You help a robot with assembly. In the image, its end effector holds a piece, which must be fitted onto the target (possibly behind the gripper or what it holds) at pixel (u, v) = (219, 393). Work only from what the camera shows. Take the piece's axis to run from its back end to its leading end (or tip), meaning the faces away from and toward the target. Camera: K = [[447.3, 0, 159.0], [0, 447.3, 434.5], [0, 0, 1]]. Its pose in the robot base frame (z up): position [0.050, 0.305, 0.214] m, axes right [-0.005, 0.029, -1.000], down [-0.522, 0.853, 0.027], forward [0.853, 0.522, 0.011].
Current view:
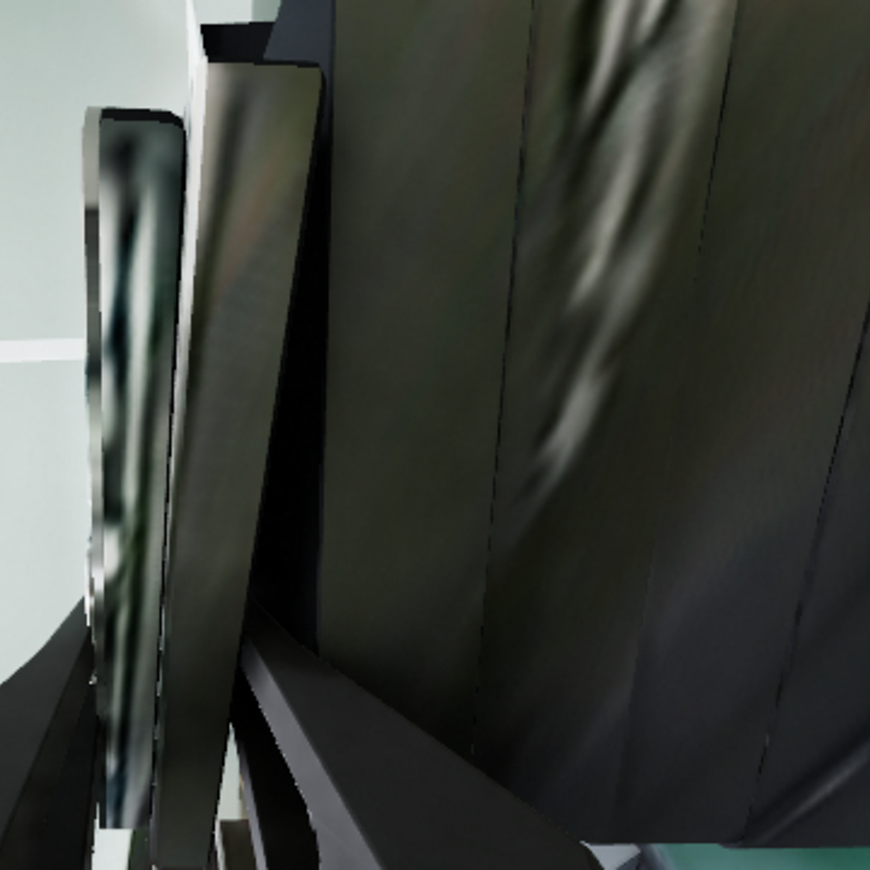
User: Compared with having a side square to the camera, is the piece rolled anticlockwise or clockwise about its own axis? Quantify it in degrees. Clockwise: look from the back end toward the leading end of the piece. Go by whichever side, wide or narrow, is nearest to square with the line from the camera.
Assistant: 18° clockwise
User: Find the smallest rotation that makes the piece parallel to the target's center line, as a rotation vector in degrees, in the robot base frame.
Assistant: [-4, 0, 0]
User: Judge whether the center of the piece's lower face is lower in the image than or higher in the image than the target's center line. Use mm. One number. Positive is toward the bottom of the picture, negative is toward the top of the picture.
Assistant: 1.5
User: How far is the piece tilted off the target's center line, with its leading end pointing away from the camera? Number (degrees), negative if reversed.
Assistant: 2
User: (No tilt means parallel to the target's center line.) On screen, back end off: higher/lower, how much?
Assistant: Higher, 3°
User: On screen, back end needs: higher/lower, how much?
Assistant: Lower, 3°
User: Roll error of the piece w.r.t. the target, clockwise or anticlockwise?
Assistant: Clockwise
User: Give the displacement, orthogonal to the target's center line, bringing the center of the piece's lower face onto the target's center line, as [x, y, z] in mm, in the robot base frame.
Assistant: [2.2, -0.6, 0.0]
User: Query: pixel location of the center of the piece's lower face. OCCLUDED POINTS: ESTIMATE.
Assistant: [189, 398]
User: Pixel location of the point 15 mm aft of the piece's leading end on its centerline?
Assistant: [153, 397]
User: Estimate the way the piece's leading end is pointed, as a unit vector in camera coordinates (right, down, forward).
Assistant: [1.00, 0.03, 0.03]
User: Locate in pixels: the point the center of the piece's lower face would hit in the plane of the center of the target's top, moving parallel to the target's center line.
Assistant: [220, 397]
